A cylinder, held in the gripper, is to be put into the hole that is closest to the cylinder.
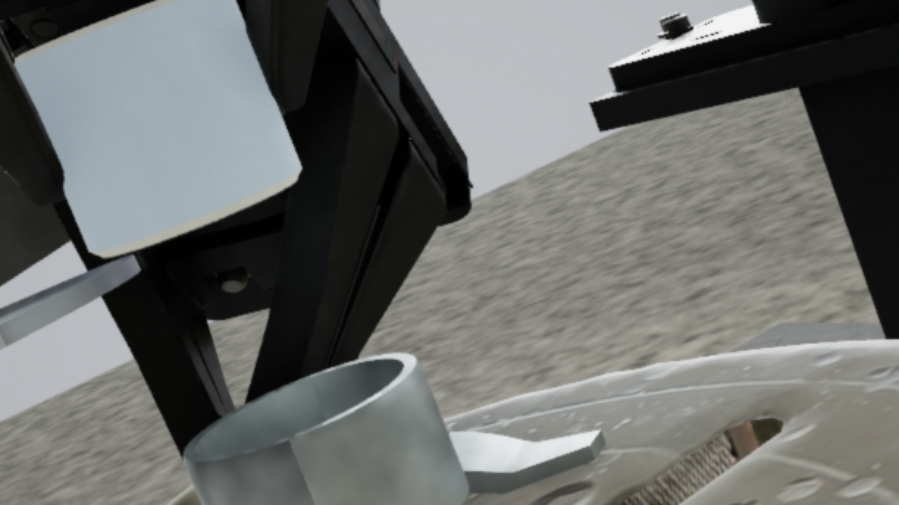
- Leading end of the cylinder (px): [200, 218]
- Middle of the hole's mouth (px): [300, 405]
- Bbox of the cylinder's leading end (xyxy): [93, 176, 305, 262]
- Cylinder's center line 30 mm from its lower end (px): [124, 32]
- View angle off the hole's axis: 78 degrees
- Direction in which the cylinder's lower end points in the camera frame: [0.36, 0.92, 0.16]
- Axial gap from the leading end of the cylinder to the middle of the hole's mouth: 33.2 mm
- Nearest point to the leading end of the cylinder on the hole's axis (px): [219, 209]

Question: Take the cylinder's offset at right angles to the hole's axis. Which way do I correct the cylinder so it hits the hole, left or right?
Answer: right

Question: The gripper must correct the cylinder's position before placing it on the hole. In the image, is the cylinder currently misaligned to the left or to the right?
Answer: To the left

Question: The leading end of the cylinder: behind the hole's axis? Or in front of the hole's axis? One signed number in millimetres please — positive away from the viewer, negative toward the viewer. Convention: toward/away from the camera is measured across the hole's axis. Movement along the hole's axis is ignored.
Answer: -1.5
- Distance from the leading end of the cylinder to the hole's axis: 3.5 mm
